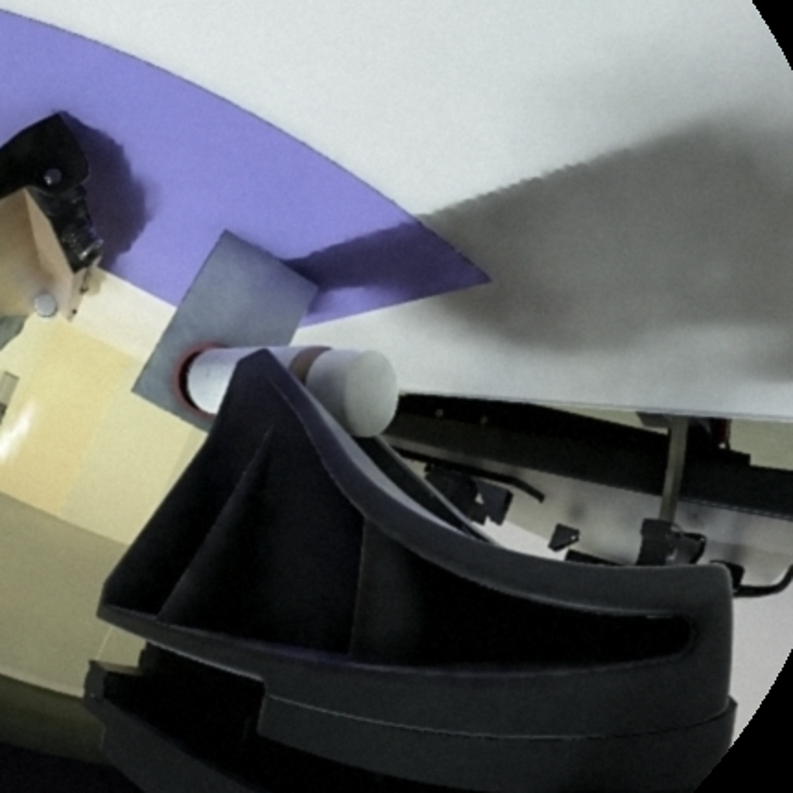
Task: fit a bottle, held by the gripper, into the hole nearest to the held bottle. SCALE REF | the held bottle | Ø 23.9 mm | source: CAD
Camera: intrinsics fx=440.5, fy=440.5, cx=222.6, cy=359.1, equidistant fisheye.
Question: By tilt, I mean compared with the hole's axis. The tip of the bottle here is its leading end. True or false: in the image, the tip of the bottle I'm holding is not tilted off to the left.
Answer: False

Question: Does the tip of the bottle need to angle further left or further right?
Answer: Further right

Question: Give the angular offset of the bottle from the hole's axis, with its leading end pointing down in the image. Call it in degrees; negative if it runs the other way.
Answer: -3
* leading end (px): [212, 380]
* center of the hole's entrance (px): [210, 380]
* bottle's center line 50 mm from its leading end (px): [298, 387]
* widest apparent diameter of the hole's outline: 65 px
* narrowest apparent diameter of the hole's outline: 63 px
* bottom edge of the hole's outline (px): [210, 412]
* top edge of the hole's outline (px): [210, 347]
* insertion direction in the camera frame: [-0.21, 0.06, 0.98]

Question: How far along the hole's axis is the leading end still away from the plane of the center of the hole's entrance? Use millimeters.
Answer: Can't tell exactly from nearly end-on: about 0 to 10 mm. A look from the side would help.
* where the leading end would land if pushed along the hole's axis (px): [210, 380]
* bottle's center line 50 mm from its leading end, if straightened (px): [246, 378]
